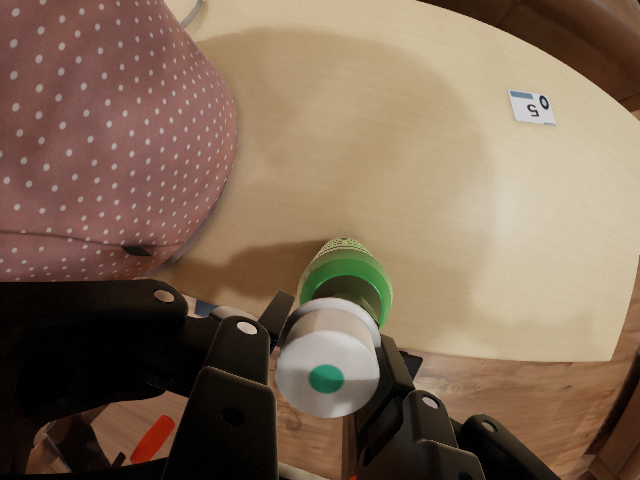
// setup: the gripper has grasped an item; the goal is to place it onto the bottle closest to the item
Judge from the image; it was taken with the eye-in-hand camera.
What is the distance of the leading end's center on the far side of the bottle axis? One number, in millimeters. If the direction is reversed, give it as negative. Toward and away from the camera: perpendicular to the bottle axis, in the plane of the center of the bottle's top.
-4.1

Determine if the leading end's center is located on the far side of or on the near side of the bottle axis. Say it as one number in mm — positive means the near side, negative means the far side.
4.1

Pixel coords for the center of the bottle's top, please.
(346,334)

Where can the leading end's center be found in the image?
(329,344)

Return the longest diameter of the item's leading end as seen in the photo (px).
100 px

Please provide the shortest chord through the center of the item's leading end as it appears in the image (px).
89 px

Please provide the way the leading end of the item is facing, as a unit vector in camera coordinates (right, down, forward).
[0.08, -0.06, 0.99]

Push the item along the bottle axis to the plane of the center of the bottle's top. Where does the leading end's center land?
(332,325)

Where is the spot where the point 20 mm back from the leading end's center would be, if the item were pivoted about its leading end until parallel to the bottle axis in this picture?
(326,372)

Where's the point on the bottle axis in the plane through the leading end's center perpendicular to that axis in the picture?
(347,355)
